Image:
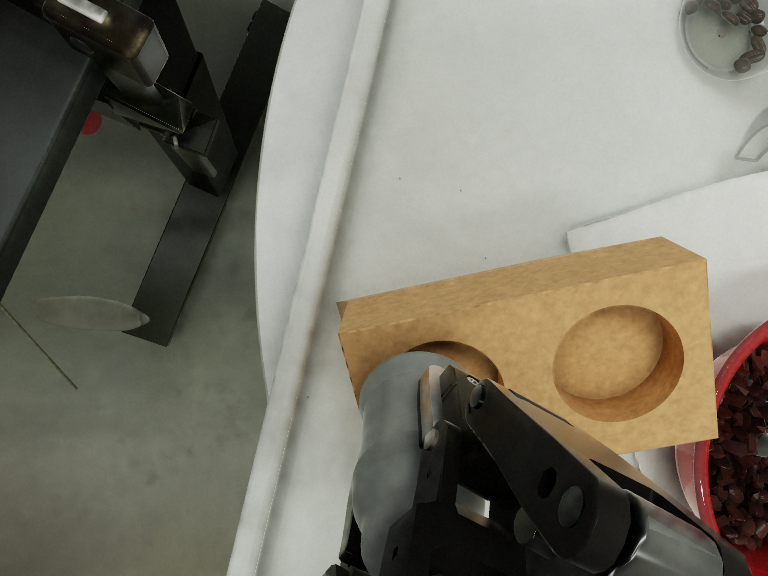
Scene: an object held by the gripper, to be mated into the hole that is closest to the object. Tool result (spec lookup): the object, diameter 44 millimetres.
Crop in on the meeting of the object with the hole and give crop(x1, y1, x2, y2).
crop(270, 190, 580, 500)
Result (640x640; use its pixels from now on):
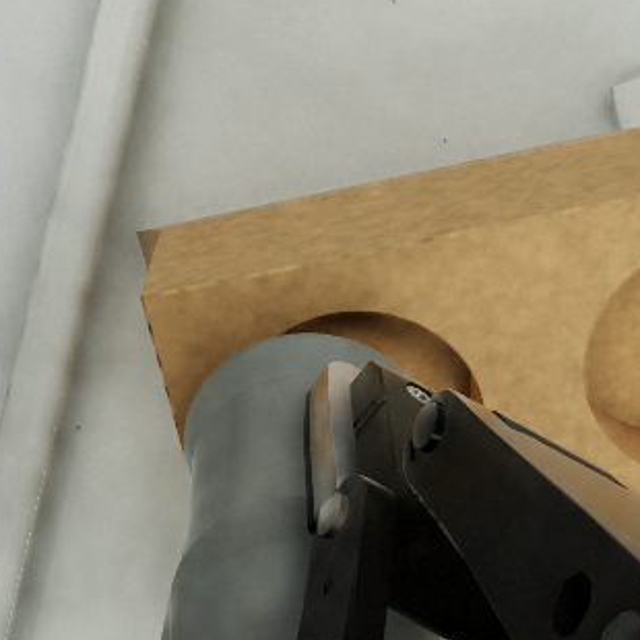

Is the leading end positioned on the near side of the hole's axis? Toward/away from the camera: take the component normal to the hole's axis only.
Yes

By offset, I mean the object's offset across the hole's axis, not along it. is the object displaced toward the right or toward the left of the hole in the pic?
toward the left

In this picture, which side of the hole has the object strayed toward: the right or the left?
It has strayed toward the left.

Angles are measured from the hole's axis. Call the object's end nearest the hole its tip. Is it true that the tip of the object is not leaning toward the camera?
No

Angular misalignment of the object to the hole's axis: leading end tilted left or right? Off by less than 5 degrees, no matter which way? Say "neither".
neither

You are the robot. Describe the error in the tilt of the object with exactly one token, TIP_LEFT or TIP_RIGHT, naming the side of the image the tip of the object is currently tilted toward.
TIP_RIGHT

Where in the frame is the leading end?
(309, 442)

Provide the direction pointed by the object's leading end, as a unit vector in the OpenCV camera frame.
[0.07, -0.36, 0.93]

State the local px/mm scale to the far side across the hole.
4.9

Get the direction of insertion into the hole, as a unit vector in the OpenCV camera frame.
[0.04, -0.30, 0.95]

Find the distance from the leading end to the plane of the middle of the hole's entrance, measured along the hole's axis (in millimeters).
8 mm

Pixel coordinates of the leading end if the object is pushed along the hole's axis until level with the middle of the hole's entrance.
(308, 422)

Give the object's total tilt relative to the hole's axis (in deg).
4 degrees
